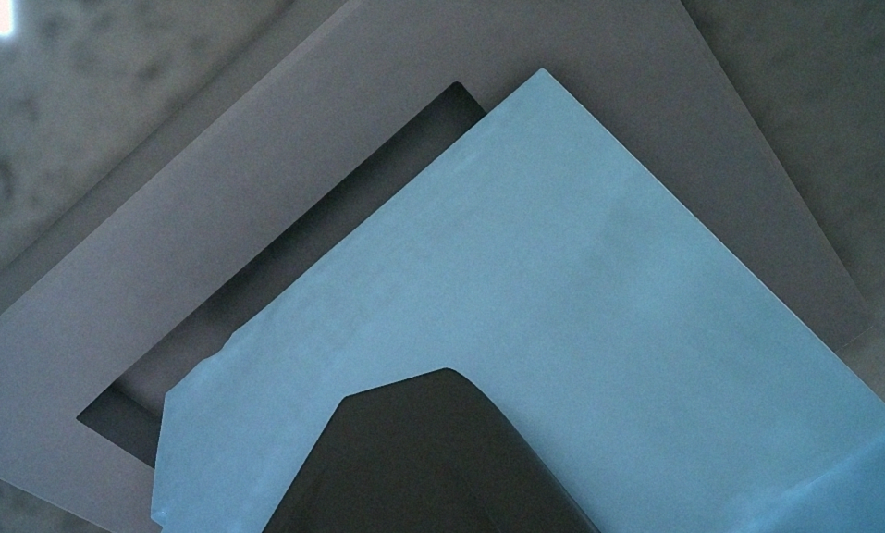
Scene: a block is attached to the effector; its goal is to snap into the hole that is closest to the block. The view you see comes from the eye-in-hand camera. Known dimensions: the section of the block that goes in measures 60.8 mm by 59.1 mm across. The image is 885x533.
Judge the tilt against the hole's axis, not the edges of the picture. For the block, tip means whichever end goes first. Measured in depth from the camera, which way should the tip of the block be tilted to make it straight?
Toward the camera
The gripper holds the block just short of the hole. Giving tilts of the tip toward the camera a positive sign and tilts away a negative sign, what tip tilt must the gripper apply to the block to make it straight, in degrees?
+7°
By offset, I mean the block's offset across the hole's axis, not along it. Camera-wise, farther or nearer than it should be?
Nearer
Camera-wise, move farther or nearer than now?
Farther
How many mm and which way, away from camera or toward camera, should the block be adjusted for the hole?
3.7 mm away from the camera.
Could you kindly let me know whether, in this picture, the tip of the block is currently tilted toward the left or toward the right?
The tip is tilted toward the right.
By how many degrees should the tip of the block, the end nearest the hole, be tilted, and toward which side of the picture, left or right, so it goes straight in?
2° to the left
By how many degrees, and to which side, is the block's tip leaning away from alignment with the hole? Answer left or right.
2 degrees, right
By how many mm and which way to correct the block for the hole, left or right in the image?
9.6 mm left
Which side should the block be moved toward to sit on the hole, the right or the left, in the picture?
left
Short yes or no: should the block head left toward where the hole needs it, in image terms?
Yes
